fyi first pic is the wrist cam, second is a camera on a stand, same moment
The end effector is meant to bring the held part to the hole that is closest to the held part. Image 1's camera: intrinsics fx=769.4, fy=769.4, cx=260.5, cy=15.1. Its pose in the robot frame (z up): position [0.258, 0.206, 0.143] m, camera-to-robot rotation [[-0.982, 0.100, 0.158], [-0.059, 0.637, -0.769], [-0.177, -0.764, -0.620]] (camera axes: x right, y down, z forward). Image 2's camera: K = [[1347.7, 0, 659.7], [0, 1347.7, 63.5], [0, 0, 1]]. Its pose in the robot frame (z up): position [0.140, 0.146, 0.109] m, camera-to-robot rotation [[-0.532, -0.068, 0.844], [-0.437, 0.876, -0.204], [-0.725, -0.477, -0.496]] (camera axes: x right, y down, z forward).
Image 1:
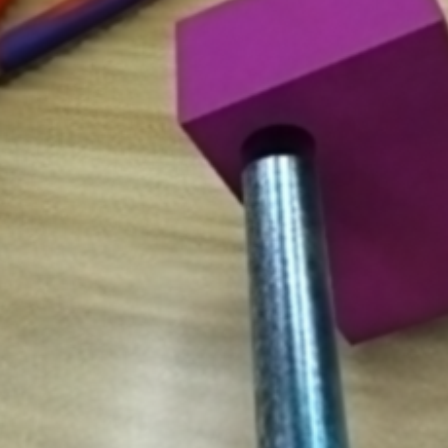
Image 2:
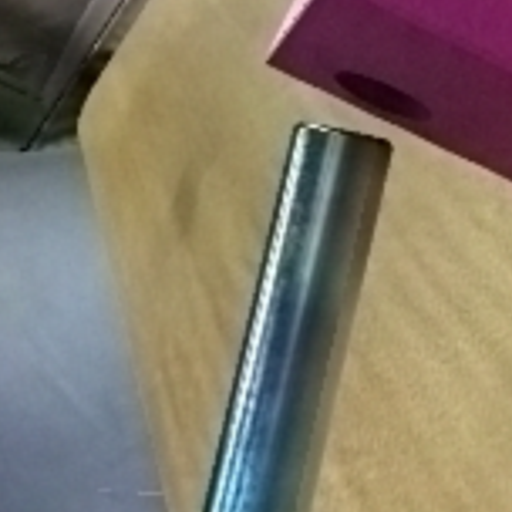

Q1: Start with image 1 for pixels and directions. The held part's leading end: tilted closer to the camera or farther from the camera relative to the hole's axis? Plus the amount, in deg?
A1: closer, 15 deg
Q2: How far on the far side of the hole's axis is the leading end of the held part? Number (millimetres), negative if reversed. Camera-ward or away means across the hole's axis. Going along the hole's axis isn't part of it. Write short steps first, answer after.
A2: Image 1: leading end at (279, 169), hole at (278, 151)
Image 2: leading end at (345, 131), hole at (383, 96)
Let g be the gap along the axis, d the offset away from image 1's camera, and s the offset to the right in image 1
s ≈ -0.2 mm
In image 1 it looks 2.5 mm out along the axis: 0.75 g + 0.66 d = 2.5
In image 2 it looks -2.0 mm across the axis (right is positive): 0.91 d + 0.42 s = -2.0
Solving: g = 5.2 mm, d = -2.1 mm
Final answer: -2.1
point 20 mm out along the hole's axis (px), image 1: (297, 272)
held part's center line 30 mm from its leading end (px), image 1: (300, 411)
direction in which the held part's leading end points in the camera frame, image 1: [-0.06, -0.80, 0.59]
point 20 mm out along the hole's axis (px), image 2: (300, 272)
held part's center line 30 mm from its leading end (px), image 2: (277, 423)
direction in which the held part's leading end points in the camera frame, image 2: [0.19, -0.97, 0.13]
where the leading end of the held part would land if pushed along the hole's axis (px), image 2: (366, 87)
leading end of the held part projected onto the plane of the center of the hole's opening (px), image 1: (275, 141)
